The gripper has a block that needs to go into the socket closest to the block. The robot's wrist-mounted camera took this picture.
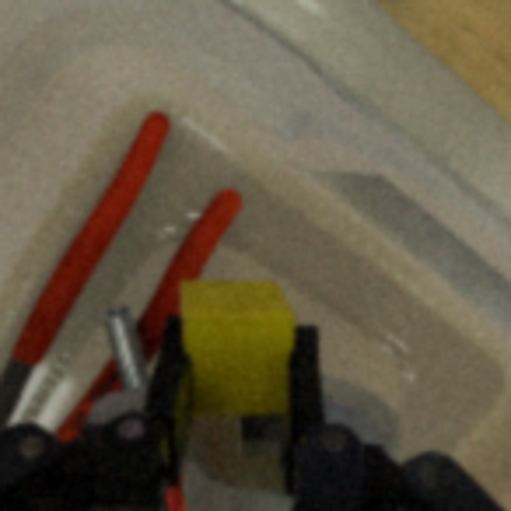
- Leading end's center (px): (230, 389)
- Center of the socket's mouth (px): (288, 423)
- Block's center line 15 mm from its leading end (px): (233, 336)
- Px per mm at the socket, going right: 3.8
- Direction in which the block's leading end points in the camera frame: [-0.09, 0.93, 0.37]
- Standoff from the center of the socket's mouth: 10.5 mm
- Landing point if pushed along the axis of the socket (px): (232, 424)
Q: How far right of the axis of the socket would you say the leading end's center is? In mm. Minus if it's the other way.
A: -14.6
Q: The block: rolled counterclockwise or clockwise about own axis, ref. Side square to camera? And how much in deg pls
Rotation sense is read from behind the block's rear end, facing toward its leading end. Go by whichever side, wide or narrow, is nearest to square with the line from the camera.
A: 8 degrees counterclockwise
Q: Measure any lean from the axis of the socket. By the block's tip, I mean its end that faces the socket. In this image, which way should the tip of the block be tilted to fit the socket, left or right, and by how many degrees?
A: Right, 5 degrees
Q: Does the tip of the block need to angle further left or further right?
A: Further right
